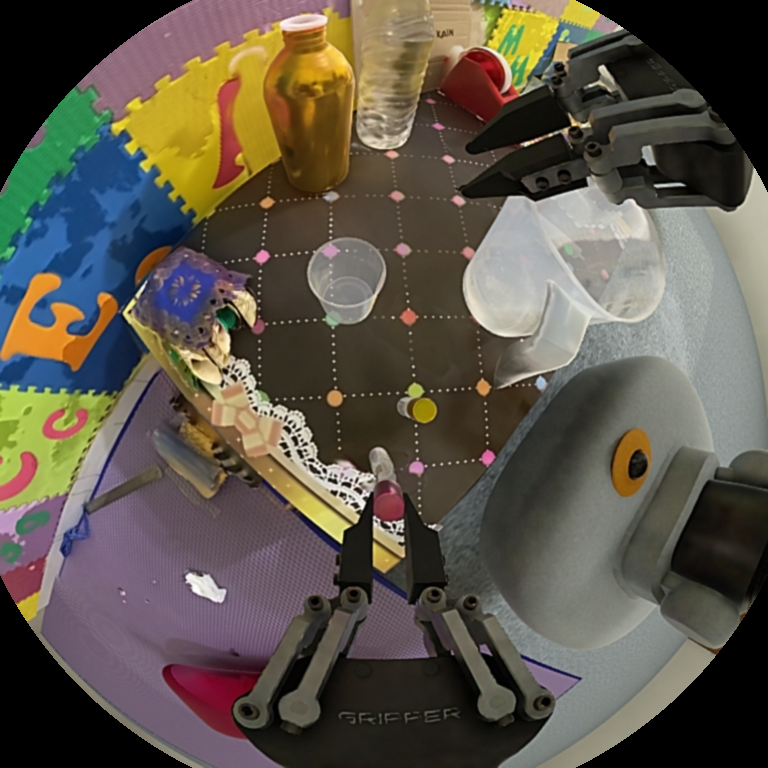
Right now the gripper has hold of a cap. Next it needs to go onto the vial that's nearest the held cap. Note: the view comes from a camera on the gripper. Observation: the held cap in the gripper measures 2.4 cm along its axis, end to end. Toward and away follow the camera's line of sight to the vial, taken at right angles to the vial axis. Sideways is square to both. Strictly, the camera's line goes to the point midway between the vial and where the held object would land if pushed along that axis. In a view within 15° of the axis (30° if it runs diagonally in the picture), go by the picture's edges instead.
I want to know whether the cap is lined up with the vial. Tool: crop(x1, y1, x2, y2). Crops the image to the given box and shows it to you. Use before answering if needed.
crop(320, 440, 420, 540)
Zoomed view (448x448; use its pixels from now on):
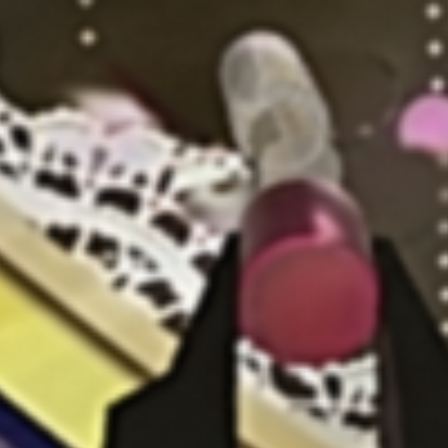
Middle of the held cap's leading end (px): (299, 238)
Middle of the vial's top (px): (299, 172)
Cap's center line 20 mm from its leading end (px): (307, 294)
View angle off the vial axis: 17 deg
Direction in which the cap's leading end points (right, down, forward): [-0.03, 0.03, 1.00]
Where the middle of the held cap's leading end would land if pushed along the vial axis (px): (277, 176)
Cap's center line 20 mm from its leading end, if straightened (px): (319, 292)
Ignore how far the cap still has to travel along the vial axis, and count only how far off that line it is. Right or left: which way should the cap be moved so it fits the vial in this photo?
right
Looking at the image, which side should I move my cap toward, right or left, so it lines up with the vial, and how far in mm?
Right, 3.3 mm
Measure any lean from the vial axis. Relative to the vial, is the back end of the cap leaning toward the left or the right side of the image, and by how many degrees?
Toward the left side, 4 degrees
